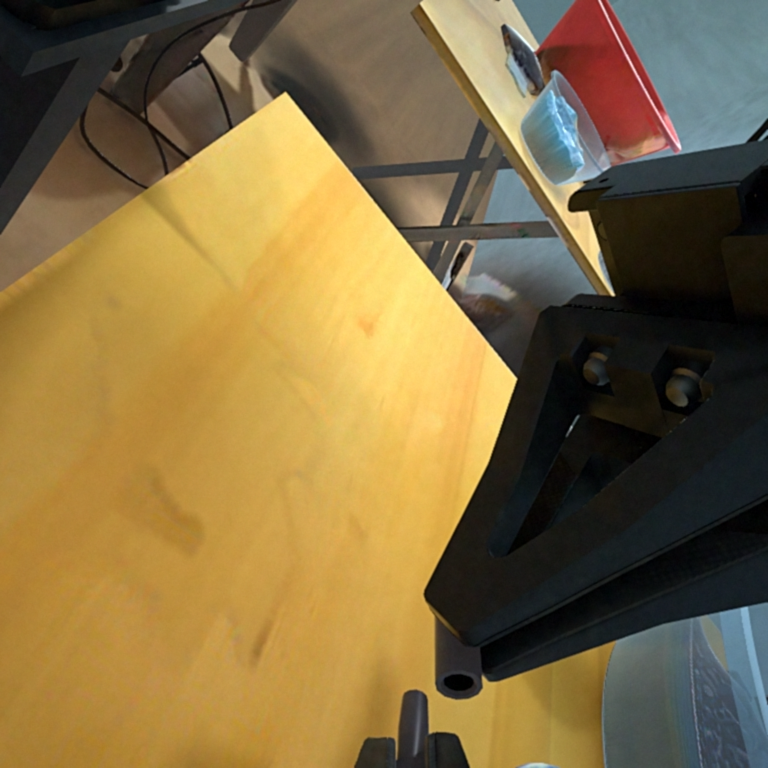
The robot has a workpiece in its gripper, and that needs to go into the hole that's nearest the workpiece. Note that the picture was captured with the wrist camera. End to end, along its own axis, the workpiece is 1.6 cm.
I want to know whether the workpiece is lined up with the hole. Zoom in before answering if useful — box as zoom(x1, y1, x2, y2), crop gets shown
zoom(320, 578, 510, 768)
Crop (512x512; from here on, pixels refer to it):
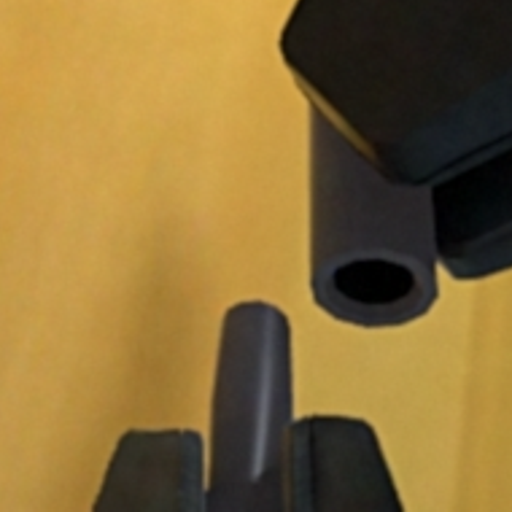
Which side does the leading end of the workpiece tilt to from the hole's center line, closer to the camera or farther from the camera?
Farther
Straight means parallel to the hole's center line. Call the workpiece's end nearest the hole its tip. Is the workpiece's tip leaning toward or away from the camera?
It's leaning away from the camera.
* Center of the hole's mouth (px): (374, 288)
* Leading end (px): (255, 325)
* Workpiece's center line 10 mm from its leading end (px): (248, 476)
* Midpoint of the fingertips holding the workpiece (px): (244, 491)
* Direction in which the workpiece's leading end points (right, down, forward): [0.09, -0.38, 0.92]
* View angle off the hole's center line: 56°
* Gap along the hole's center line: 3.2 mm
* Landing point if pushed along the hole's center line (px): (258, 279)
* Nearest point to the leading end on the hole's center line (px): (375, 335)
